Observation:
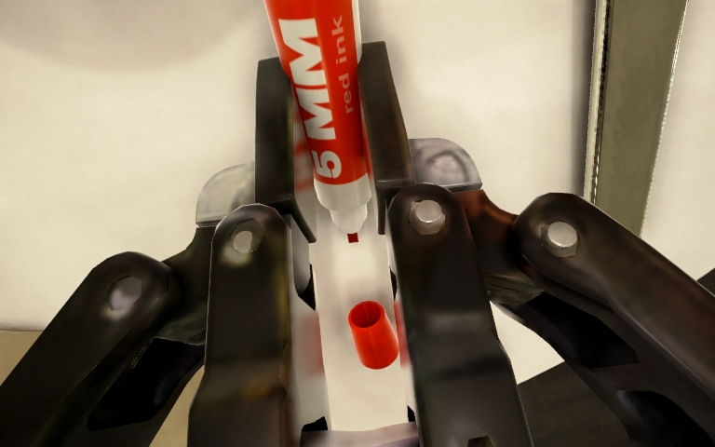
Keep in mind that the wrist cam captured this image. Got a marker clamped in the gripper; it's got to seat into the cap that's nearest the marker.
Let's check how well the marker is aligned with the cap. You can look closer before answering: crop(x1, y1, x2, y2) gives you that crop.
crop(260, 160, 500, 400)
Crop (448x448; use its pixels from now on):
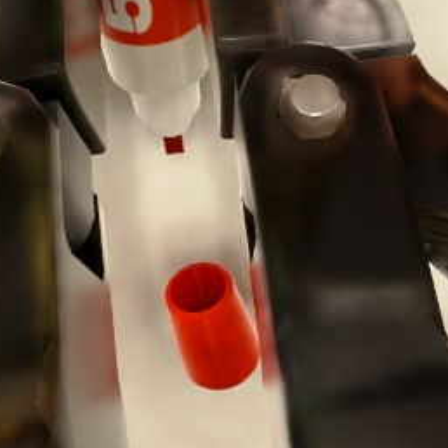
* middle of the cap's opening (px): [198, 288]
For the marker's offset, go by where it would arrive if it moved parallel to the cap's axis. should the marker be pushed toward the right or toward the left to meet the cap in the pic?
toward the left
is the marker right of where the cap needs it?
yes
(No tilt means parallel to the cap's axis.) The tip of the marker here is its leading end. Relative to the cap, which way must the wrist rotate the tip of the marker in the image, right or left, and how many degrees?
Right, 5 degrees
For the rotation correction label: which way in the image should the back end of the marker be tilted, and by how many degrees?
Left, 5°
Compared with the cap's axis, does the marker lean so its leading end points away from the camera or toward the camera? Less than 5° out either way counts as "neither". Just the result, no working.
away
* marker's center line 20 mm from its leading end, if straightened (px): [143, 53]
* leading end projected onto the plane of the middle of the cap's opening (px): [217, 277]
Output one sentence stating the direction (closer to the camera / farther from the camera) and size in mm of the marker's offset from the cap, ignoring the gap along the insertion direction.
The marker is 1 mm farther from the camera.
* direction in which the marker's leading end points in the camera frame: [0.10, 0.67, 0.73]
